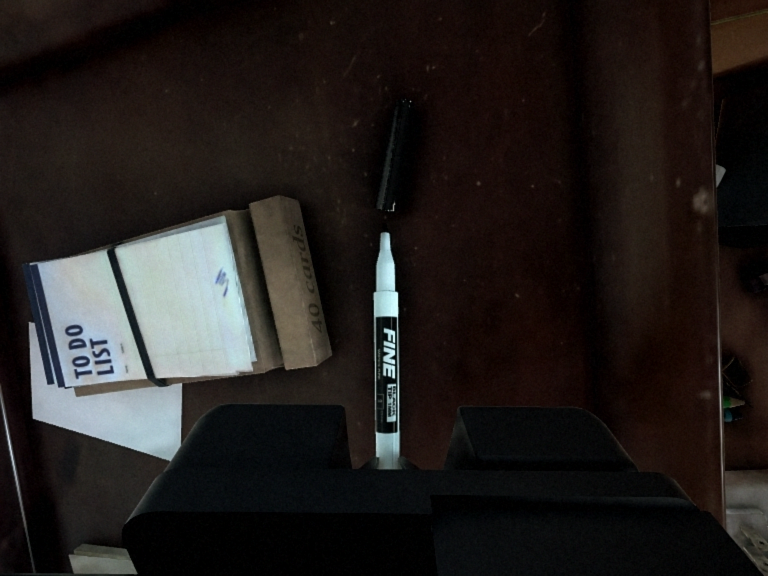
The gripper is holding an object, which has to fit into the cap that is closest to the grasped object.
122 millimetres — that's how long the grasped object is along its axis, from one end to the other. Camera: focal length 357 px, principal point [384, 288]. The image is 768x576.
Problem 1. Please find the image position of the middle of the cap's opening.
[386, 211]
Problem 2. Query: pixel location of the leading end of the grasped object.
[384, 222]
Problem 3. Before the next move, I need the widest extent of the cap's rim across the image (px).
20
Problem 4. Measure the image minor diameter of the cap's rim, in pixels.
1
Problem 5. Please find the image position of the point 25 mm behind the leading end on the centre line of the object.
[385, 274]
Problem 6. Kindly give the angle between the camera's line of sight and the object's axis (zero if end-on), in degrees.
70
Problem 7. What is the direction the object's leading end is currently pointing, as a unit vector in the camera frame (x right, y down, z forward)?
[-0.01, -0.99, 0.17]
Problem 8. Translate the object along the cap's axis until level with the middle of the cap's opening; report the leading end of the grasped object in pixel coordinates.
[386, 211]
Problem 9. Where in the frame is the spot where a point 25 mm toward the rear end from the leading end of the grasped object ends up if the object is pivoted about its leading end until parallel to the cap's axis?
[375, 274]
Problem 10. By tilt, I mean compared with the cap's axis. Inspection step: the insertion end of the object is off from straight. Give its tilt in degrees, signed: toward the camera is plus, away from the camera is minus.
-20°
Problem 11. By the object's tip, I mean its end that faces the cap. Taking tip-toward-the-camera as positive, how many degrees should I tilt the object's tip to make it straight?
20 degrees
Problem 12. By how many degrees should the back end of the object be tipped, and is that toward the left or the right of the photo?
10°, toward the left.
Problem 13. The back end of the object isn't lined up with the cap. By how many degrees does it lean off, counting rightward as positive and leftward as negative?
+10°
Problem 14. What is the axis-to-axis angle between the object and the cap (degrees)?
23
